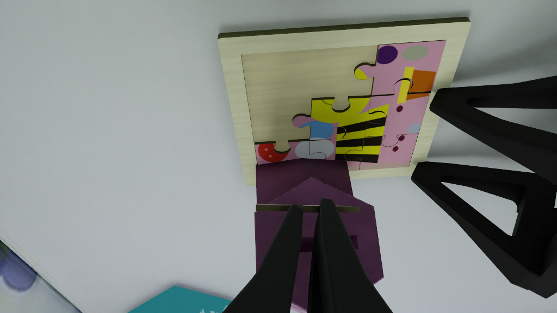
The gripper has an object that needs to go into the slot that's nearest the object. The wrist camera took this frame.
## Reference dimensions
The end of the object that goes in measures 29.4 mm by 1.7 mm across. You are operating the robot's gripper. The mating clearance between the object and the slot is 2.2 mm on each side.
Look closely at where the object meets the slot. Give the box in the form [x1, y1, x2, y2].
[190, 80, 400, 290]
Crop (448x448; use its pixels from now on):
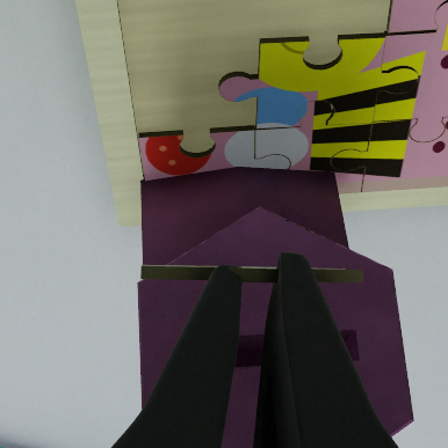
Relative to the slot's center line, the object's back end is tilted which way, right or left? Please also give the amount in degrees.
right, 1.6°
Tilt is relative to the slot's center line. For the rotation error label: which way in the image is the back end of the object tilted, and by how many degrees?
Right, 1.6°
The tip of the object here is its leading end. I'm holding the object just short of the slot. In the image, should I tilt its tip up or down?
Down
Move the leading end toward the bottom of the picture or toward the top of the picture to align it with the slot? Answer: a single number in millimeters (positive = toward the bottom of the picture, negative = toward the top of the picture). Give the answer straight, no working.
8.4
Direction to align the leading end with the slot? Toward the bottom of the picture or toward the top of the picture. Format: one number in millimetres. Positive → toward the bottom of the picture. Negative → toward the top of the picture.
8.4
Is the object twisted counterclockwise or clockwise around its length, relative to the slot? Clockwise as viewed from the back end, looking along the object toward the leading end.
clockwise
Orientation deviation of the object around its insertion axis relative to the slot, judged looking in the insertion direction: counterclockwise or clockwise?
clockwise
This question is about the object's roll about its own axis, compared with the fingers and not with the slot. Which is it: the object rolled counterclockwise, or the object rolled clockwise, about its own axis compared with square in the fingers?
counterclockwise
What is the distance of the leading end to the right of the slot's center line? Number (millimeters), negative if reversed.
-10.1
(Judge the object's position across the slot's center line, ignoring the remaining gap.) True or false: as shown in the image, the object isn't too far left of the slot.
False
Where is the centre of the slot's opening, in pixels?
[272, 349]
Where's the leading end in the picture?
[227, 271]
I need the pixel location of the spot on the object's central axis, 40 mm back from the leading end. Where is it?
[250, 274]
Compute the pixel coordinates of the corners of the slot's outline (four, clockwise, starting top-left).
[185, 338], [355, 329], [359, 360], [187, 369]
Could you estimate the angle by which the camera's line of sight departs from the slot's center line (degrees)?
11.9°
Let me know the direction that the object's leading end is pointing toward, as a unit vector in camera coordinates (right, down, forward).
[-0.04, 0.10, 0.99]
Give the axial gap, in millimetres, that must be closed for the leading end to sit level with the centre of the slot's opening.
Can't tell exactly from nearly end-on: probably 12 to 32 mm. A side view would help.
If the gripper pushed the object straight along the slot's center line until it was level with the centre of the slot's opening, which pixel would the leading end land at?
[220, 307]
